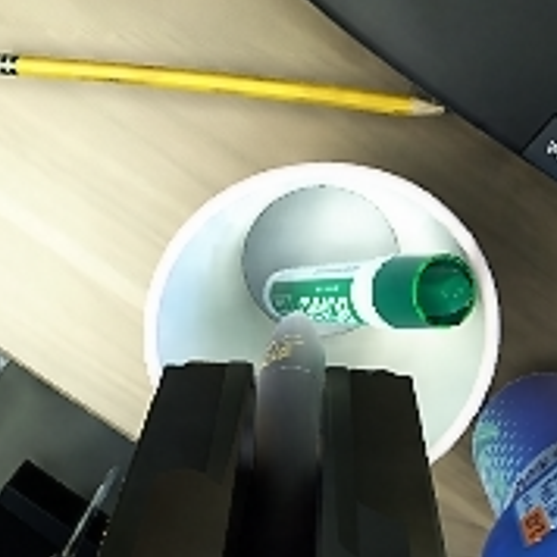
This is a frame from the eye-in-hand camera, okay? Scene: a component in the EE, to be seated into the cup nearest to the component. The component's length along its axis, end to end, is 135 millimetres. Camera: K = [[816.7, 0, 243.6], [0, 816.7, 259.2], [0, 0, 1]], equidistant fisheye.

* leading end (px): [297, 323]
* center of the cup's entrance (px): [322, 342]
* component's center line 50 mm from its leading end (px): [293, 373]
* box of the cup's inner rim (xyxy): [158, 178, 487, 491]
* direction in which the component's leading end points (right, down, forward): [0.08, -0.08, 0.99]
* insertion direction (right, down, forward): [0.09, -0.19, 0.98]

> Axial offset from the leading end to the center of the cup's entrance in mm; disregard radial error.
Can't tell exactly at this size: probably 19 to 40 mm. A closer look would settle it.
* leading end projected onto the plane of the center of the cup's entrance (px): [300, 294]
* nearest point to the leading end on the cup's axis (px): [322, 377]
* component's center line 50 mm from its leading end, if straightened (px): [289, 408]

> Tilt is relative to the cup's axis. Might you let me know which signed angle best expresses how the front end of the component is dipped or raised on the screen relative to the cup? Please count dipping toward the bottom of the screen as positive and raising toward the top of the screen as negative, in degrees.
+6°

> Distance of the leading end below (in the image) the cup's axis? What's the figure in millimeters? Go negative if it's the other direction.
-12

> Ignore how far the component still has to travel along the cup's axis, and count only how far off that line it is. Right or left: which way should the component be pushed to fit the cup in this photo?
It should be pushed to the right.

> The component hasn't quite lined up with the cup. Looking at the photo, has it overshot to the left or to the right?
It has overshot to the left.
